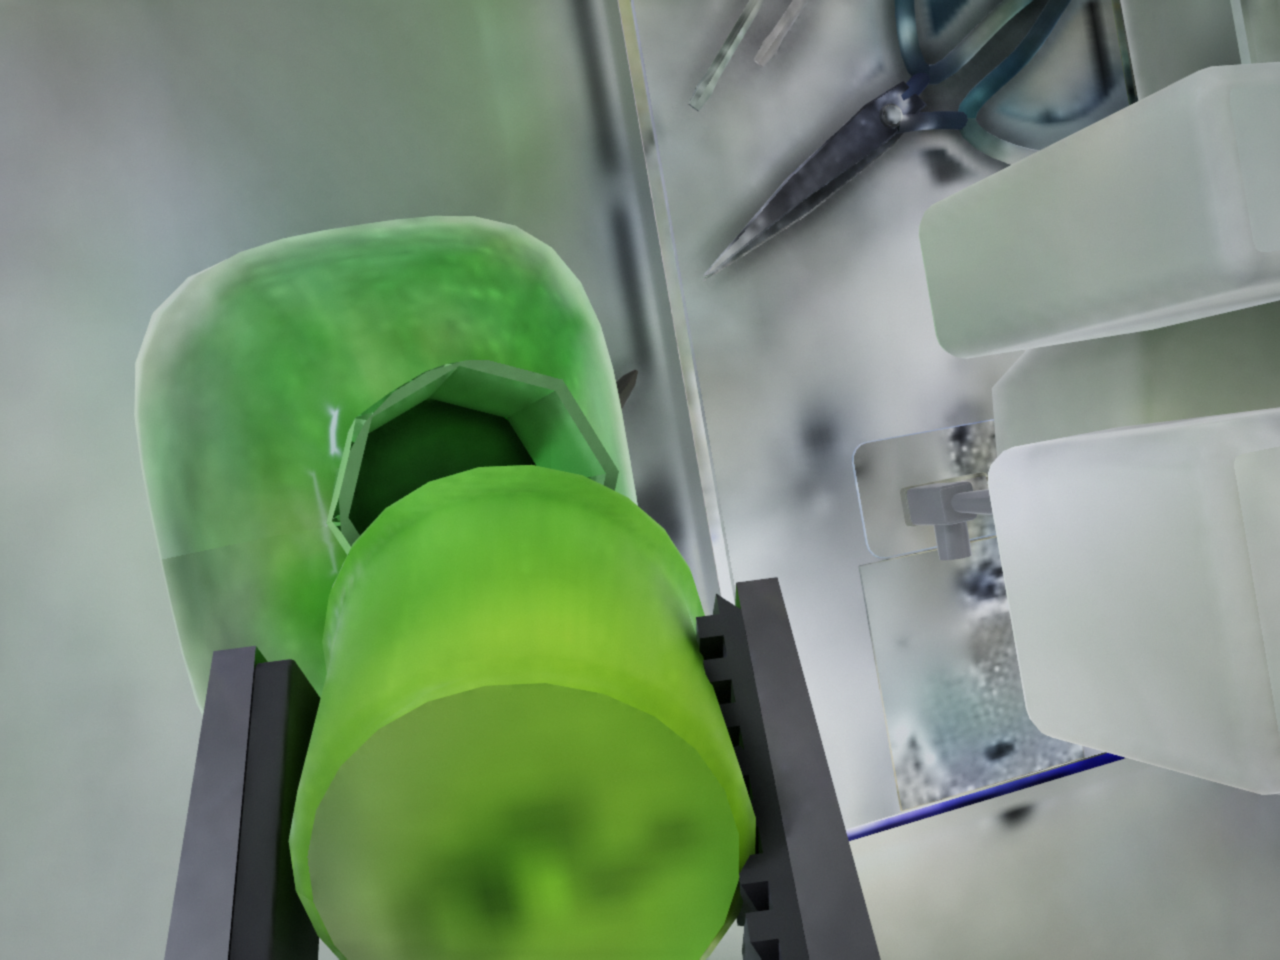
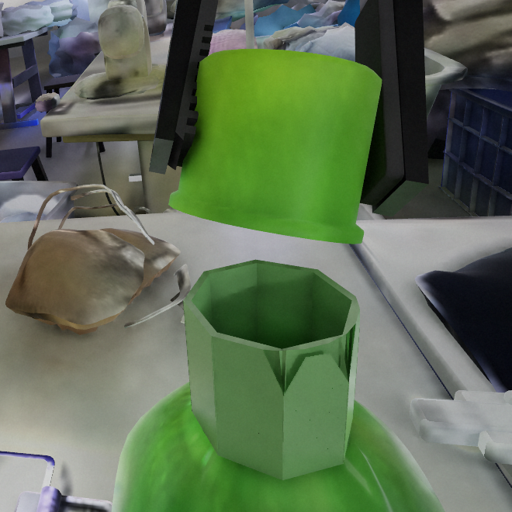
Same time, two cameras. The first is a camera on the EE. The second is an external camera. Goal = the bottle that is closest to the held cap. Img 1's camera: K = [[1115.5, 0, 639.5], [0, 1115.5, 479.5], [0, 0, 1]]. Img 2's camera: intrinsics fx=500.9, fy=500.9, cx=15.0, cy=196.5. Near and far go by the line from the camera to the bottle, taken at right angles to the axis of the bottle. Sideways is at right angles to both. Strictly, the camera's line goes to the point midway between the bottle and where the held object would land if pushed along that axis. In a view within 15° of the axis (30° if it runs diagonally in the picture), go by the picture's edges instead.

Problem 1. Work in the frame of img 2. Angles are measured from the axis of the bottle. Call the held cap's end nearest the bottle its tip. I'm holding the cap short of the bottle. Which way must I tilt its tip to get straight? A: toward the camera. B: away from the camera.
B
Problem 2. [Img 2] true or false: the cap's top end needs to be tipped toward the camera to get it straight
true
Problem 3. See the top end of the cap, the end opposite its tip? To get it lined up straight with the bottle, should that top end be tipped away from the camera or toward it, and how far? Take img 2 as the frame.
Toward the camera, 21 degrees.
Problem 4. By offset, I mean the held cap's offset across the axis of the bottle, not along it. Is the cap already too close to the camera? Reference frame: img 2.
No
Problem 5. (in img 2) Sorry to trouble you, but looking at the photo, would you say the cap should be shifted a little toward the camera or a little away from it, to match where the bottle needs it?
toward
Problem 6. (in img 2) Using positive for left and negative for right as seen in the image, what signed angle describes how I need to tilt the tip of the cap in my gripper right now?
-14°
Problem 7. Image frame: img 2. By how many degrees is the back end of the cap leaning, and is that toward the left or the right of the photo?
14°, toward the right.
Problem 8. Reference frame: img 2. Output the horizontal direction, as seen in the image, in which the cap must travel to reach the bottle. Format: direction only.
right
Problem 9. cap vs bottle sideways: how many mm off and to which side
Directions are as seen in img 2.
1.6 mm, left
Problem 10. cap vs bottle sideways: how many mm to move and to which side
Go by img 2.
1.6 mm, right
